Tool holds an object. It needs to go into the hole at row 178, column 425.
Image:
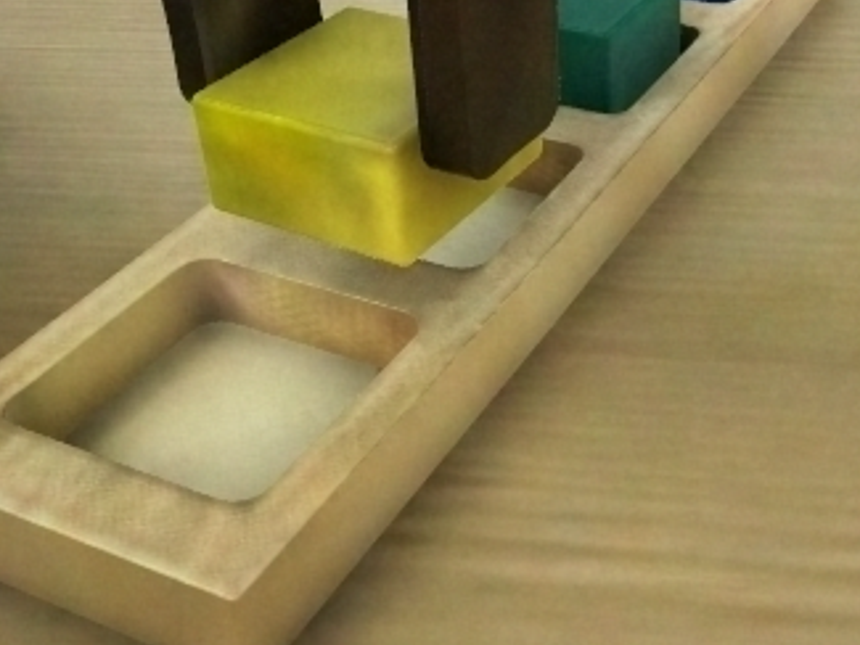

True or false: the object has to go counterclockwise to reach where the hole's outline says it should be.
True.

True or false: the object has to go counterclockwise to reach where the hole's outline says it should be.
True.

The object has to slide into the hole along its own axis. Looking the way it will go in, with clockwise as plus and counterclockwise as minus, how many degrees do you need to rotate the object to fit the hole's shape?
-3.9°

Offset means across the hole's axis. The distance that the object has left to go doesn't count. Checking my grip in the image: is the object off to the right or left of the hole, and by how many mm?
Left, 6 mm

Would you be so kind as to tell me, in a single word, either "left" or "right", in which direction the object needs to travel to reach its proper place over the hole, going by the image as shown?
right

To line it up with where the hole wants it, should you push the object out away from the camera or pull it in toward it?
Push out

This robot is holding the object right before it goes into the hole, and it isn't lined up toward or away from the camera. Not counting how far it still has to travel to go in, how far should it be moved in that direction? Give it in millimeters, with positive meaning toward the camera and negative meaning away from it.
-27 mm
